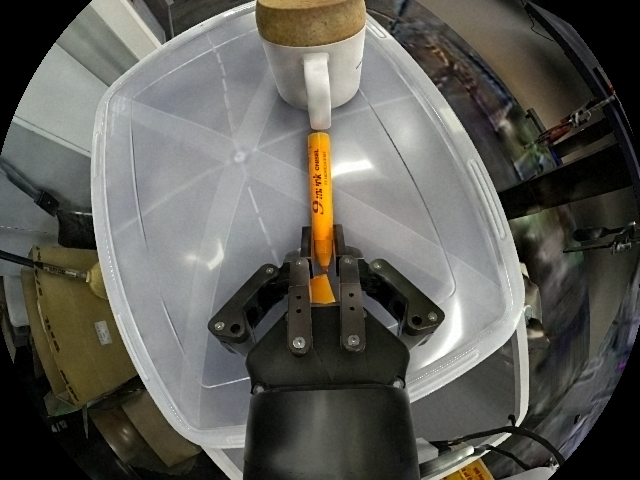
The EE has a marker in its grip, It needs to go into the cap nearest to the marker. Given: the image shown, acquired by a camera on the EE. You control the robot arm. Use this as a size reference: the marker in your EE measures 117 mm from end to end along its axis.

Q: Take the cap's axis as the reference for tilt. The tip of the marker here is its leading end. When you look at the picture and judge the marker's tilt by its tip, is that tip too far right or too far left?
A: The tip is too far left.
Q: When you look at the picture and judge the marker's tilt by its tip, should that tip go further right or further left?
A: The tip should go further right.
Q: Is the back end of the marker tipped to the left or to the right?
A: right
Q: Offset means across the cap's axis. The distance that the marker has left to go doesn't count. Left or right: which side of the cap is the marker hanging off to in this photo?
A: right
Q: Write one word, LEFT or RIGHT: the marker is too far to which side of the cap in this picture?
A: RIGHT
